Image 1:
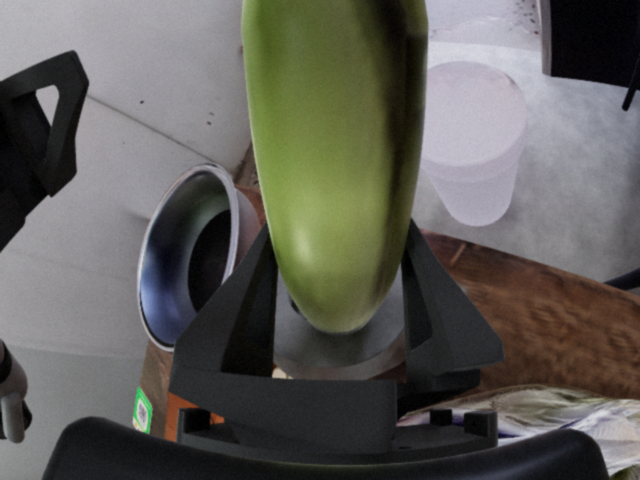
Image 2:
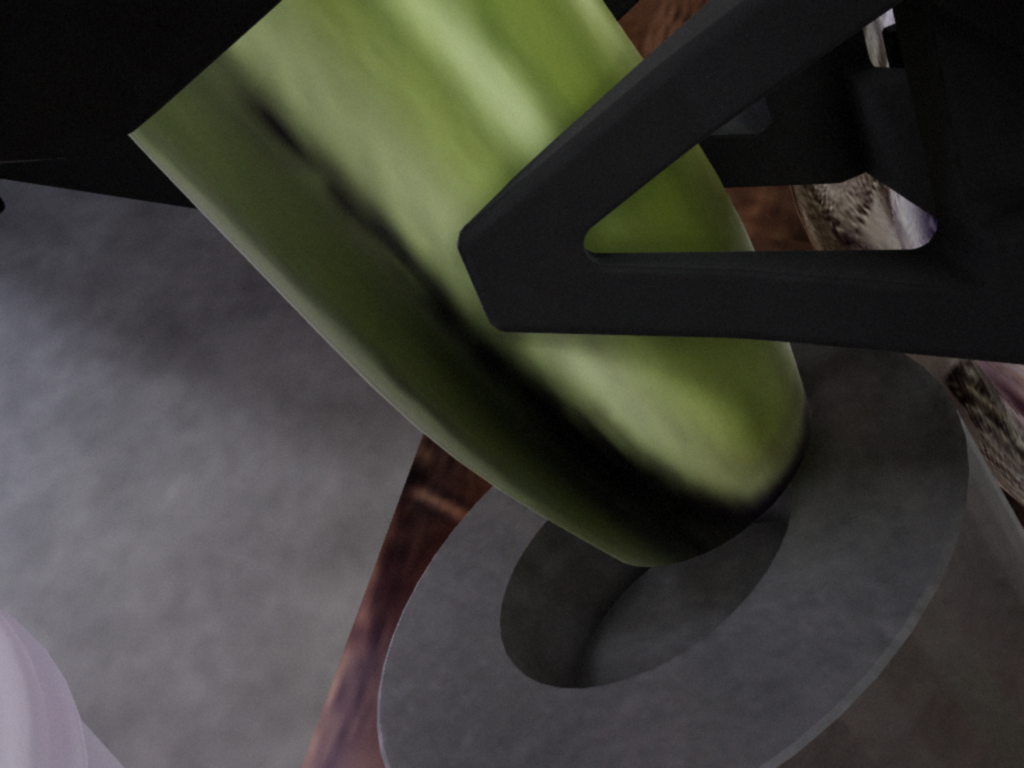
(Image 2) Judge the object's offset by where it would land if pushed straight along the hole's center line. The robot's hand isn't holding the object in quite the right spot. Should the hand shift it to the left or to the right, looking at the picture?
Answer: It should shift it to the left.
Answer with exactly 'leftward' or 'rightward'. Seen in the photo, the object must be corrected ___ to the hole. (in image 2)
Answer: leftward
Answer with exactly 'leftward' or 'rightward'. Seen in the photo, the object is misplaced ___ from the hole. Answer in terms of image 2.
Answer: rightward
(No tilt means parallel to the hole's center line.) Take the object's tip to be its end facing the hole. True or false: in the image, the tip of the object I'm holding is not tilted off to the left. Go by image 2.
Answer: True
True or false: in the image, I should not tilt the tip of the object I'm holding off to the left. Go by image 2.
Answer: False
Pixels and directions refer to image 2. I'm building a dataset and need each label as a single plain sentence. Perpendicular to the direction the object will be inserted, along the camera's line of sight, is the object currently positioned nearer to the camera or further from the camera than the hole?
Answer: It is positioned further from the camera.
